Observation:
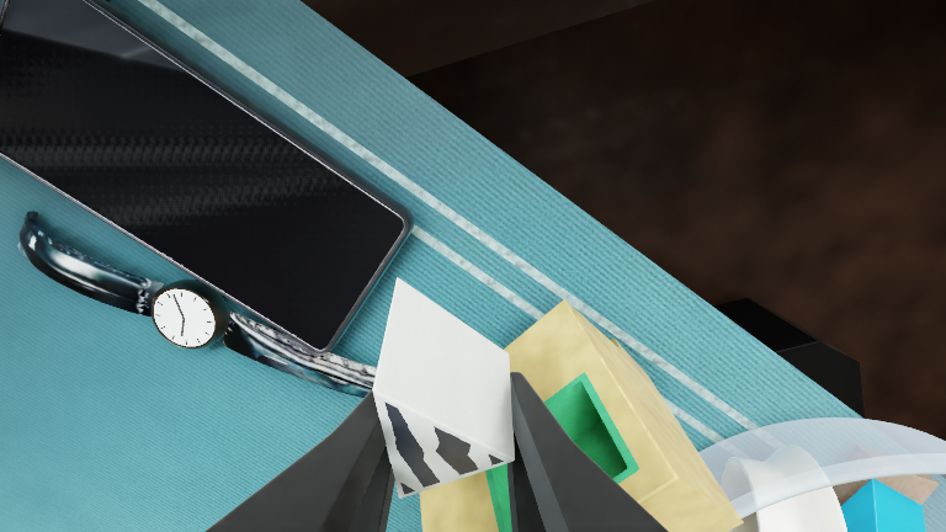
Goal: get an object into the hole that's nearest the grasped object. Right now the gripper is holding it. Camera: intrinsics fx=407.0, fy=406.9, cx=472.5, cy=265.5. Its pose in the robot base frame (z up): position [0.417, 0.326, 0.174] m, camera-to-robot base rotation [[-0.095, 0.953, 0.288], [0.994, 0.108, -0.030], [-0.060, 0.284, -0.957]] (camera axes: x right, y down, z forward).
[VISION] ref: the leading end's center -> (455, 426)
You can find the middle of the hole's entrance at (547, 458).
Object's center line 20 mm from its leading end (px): (399, 398)
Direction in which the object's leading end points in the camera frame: [0.68, 0.54, 0.50]
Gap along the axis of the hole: 30 mm
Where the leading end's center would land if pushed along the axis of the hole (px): (523, 460)
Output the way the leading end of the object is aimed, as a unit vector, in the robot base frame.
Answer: [0.60, 0.72, -0.36]
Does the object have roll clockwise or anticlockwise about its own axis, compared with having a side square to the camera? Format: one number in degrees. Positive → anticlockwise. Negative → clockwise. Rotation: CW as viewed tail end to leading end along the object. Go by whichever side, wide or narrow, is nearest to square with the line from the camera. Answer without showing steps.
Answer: 33
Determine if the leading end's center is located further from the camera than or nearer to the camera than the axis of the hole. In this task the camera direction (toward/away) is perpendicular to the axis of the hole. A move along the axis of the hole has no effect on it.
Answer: Further
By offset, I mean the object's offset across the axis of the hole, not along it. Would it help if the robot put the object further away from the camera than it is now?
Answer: No
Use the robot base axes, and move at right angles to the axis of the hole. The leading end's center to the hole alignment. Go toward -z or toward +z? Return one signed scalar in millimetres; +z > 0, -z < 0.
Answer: 4
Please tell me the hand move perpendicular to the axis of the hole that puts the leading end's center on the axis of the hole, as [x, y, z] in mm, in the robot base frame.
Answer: [-5.2, 6.3, 3.9]
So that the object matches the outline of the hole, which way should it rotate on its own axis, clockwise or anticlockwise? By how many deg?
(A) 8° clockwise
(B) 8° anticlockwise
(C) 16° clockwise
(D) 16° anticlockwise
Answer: D
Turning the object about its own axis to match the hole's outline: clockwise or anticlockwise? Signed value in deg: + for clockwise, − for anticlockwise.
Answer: -16
